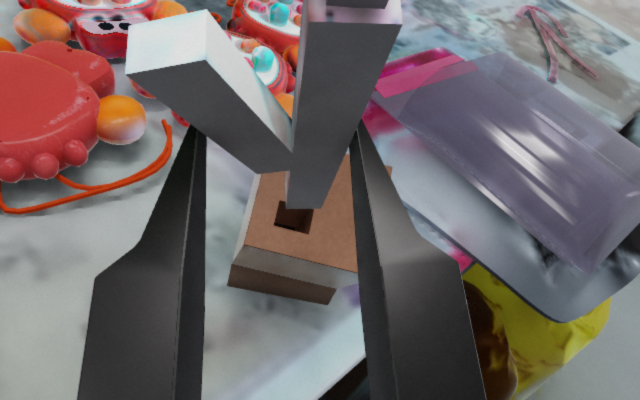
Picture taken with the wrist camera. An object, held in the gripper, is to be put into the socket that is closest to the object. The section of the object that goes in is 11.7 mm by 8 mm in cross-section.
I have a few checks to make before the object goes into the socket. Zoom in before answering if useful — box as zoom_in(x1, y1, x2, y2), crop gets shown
zoom_in(240, 140, 380, 280)
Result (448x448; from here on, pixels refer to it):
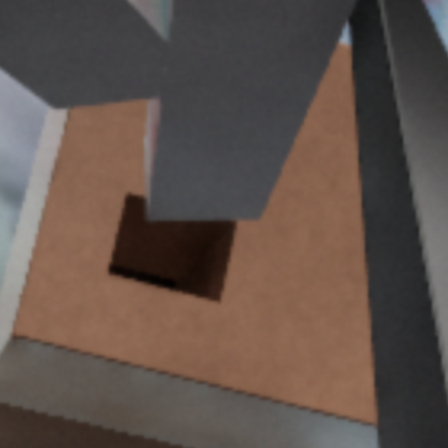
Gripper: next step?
Tilt the object's back end 9° to the right, pivoting on its leading end. Turn it 14° clockwise, as seen from its back end. Move the object 4.1 mm to the right and 1.2 mm toward the top of the picture. Then slide it straight in.
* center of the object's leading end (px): (202, 180)
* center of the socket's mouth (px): (173, 247)
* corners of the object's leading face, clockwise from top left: (144, 141), (256, 141), (259, 220), (146, 221)
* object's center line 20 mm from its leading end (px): (222, 119)
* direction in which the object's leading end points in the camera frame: [-0.12, 0.25, 0.96]
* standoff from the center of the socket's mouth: 32.0 mm
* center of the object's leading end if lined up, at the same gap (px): (242, 172)
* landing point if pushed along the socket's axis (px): (139, 255)
